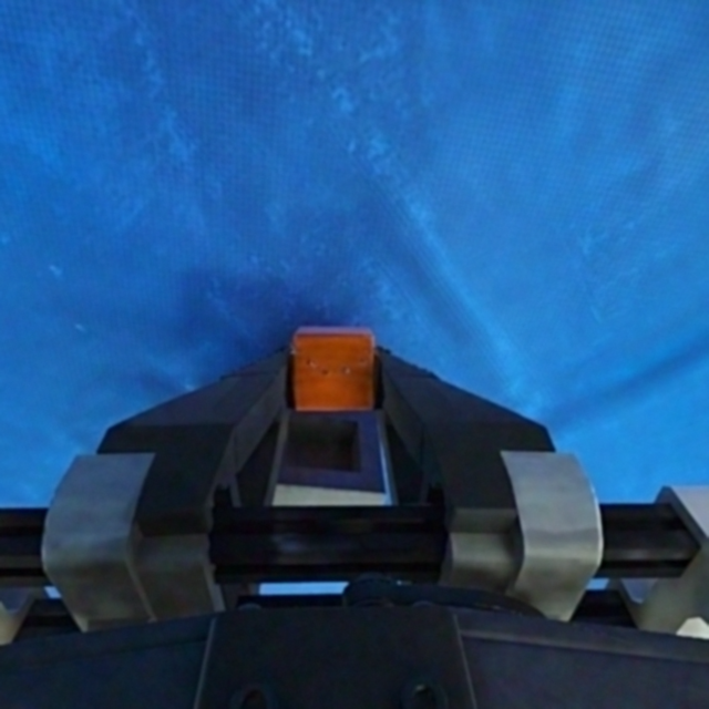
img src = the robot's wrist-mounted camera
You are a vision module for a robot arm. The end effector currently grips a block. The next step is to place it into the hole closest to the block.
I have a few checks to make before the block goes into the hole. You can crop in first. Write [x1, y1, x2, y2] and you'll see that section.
[230, 320, 440, 530]
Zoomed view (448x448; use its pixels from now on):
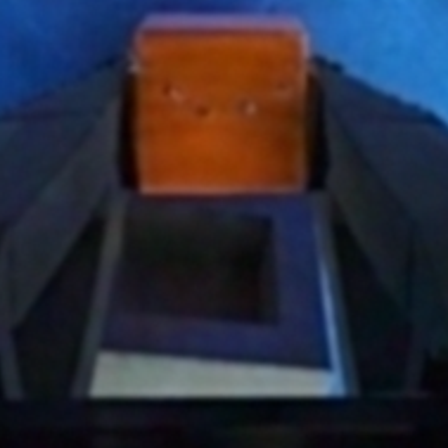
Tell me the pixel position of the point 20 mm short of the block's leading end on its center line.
(220, 50)
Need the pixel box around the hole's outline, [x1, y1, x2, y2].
[117, 200, 280, 327]
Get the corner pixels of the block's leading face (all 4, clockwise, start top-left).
(148, 155), (293, 154), (304, 193), (135, 194)
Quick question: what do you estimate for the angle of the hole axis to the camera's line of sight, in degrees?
46°
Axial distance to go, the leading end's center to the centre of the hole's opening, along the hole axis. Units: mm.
20.1 mm
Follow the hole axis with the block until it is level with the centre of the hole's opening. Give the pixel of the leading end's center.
(202, 260)
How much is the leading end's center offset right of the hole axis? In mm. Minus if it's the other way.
0.2
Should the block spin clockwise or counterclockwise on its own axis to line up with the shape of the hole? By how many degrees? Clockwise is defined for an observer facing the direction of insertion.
counterclockwise, 3°
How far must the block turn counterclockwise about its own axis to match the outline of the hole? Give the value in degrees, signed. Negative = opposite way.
3
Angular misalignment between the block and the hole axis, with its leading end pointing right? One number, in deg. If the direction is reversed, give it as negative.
11
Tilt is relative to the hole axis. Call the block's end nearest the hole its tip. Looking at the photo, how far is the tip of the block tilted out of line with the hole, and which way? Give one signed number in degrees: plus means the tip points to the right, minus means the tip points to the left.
11°
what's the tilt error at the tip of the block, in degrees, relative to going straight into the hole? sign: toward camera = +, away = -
+25°
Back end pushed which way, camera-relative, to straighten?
Toward the camera.
